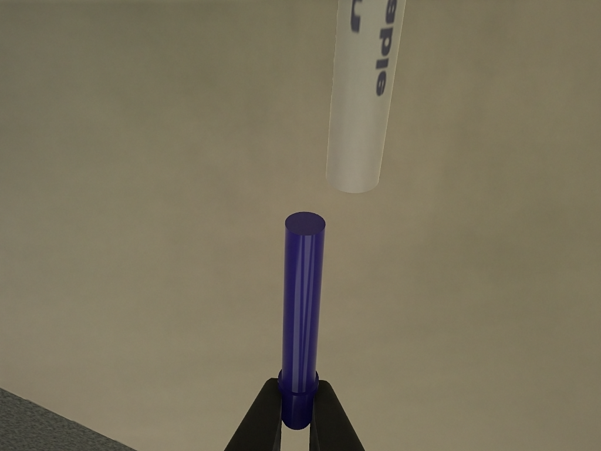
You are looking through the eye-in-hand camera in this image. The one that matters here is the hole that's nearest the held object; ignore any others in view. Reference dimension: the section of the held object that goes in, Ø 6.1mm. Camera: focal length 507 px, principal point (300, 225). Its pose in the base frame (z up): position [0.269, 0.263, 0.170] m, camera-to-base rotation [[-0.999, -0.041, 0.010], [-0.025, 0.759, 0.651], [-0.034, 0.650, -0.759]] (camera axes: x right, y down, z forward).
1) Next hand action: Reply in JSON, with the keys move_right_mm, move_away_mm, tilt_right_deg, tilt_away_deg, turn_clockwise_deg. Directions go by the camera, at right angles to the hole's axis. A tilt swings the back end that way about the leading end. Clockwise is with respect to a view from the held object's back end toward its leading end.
{"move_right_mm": 6.5, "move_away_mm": 8.0, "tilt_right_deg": 0, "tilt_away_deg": 4, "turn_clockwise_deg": 0}
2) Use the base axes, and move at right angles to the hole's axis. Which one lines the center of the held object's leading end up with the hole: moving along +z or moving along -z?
-z
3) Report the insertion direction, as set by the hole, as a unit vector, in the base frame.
[0.00, -1.00, -0.01]
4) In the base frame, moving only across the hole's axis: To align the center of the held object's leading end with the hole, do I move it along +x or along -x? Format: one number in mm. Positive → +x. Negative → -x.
-7.0
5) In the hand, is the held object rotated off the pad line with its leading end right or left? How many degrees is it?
1 degree left
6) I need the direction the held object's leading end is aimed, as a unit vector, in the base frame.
[0.00, -1.00, -0.07]
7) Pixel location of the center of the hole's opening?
(352, 177)
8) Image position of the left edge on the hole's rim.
(330, 175)
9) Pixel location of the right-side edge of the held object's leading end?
(325, 224)
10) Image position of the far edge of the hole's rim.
(352, 165)
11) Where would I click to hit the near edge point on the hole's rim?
(352, 190)
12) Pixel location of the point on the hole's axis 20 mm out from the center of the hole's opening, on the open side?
(342, 269)
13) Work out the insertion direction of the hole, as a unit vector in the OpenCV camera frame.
[0.03, -0.76, -0.64]
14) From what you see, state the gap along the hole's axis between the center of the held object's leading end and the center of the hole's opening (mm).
3.2
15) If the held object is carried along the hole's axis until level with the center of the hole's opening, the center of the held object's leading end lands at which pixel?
(305, 205)
